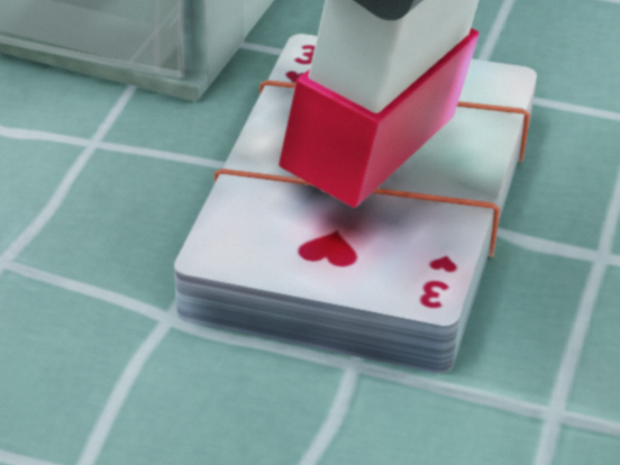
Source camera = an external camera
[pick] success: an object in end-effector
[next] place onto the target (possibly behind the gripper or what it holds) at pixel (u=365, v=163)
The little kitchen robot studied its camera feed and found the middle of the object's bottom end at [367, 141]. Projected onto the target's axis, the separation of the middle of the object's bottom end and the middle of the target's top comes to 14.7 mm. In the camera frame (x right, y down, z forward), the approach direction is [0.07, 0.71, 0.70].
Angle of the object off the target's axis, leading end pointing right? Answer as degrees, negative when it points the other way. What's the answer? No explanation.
-9
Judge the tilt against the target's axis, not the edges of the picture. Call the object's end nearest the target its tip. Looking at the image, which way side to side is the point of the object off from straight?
Left
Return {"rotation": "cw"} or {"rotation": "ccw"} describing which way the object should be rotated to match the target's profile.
{"rotation": "ccw"}
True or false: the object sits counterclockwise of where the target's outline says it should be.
False.
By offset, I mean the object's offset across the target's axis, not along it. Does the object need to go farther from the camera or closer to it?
Farther from the camera, by 11.5 mm.
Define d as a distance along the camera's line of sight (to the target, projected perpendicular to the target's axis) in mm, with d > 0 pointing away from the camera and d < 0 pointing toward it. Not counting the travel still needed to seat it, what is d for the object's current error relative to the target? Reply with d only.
-11.5
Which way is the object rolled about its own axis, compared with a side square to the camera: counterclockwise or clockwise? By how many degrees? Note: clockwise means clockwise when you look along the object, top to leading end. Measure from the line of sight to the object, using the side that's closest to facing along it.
Clockwise, 23 degrees
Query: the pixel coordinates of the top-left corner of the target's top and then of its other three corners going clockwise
[286, 30], [543, 68], [463, 330], [166, 270]
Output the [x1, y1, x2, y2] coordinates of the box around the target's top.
[166, 30, 543, 330]
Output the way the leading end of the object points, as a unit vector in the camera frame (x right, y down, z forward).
[-0.08, 0.68, 0.73]
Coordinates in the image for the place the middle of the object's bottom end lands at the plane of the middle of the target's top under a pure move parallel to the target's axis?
[364, 200]
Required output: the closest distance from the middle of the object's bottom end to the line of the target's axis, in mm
11.5 mm
